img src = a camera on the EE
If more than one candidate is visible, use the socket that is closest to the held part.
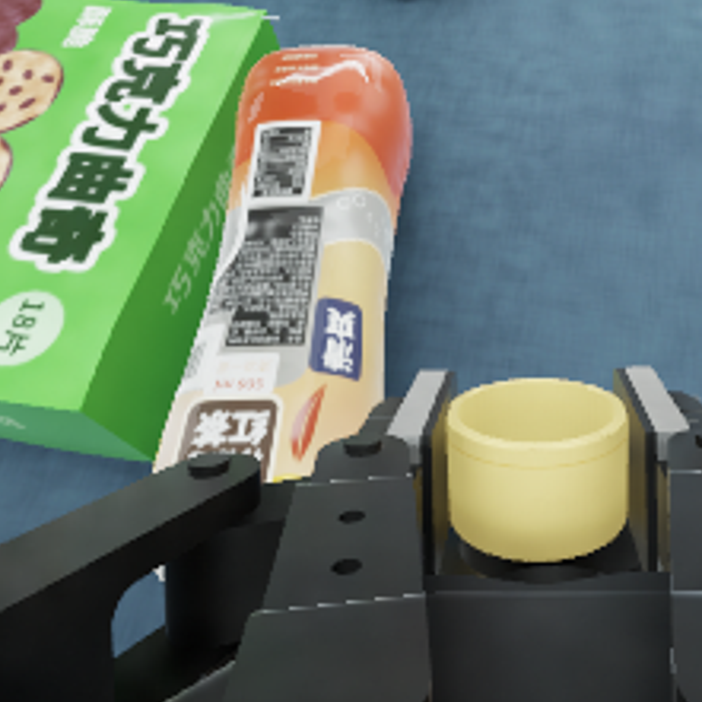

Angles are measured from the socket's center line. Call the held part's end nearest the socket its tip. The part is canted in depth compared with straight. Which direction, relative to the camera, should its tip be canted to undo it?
Toward the camera

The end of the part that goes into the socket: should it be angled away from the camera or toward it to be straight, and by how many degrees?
Toward the camera, 6°

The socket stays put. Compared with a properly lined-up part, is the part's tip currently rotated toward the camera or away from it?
The tip is rotated 6° away from the camera.

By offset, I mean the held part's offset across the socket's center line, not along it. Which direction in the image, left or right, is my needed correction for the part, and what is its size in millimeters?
Right, 2.3 mm

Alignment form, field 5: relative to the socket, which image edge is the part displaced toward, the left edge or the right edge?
Left edge

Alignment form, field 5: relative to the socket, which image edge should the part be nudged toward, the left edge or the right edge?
Right edge
